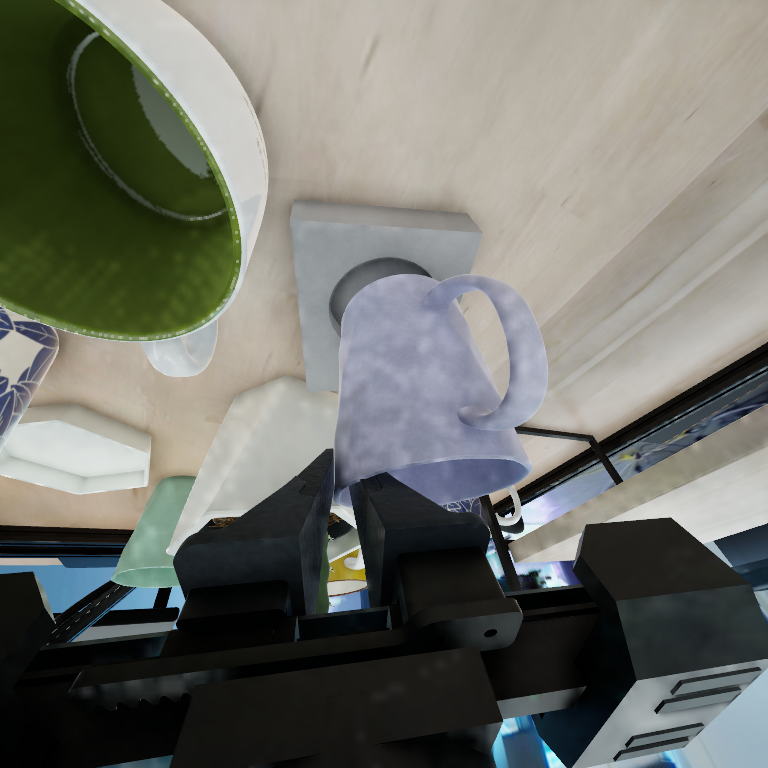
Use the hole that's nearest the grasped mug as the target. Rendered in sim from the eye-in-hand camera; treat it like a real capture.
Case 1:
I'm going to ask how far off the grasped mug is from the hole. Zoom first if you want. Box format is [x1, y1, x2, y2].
[230, 200, 630, 600]
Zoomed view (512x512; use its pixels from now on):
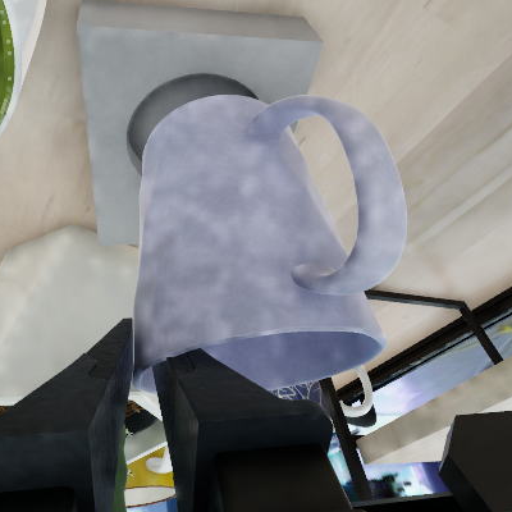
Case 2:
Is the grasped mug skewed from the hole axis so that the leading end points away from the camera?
no
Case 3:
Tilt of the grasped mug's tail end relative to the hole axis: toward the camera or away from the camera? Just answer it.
away
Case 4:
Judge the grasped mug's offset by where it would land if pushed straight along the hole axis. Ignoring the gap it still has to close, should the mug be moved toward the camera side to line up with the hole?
No
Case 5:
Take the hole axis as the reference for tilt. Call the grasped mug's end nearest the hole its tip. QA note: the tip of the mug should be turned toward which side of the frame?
Left
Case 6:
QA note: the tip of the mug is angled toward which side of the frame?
Right
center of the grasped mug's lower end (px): (217, 153)
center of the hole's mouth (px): (198, 142)
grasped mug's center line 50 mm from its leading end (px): (234, 244)
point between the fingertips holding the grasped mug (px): (142, 322)
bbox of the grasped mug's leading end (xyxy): [144, 94, 288, 197]
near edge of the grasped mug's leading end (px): (204, 96)
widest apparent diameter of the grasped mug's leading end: 147 px
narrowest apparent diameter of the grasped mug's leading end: 100 px
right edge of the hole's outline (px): (268, 124)
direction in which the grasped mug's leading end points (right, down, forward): [-0.11, -0.85, 0.52]
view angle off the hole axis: 35°
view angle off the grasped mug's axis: 48°
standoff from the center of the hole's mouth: 0.017 m
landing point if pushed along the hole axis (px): (211, 133)
